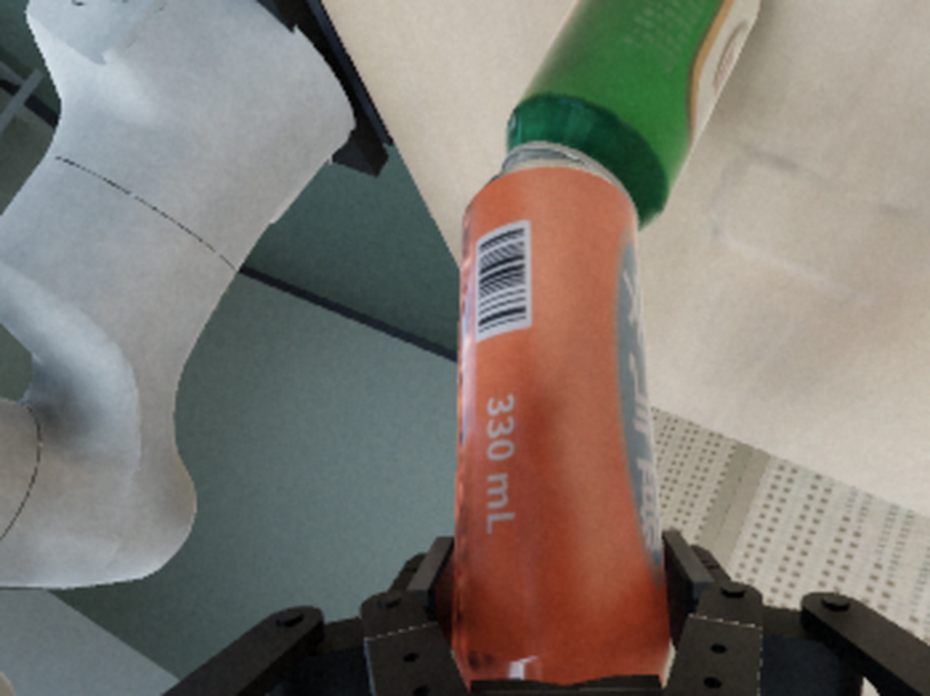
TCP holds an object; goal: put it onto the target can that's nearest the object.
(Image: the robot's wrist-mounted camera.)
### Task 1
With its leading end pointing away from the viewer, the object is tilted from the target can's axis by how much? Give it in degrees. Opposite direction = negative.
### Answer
+13
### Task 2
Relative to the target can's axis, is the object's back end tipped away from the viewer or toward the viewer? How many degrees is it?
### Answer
Toward, 13 degrees
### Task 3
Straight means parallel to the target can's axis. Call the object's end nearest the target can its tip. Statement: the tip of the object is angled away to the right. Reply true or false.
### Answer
false
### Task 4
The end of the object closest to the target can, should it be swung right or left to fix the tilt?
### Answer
It should be swung right.
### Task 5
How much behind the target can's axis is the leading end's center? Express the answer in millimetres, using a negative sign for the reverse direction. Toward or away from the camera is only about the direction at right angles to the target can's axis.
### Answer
-16
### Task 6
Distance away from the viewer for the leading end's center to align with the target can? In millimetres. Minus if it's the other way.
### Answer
+16
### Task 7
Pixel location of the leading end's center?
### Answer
(547, 213)
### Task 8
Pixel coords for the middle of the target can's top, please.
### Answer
(566, 208)
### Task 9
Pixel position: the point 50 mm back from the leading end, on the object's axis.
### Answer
(551, 351)
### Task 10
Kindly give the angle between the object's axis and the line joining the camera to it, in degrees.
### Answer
51 degrees
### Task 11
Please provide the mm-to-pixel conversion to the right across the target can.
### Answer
2.8
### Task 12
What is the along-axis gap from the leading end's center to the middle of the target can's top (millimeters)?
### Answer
15 mm
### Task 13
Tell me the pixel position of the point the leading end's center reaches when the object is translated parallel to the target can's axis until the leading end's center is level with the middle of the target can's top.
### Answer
(566, 178)
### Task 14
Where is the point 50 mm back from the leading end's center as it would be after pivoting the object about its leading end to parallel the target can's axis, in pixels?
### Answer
(480, 342)
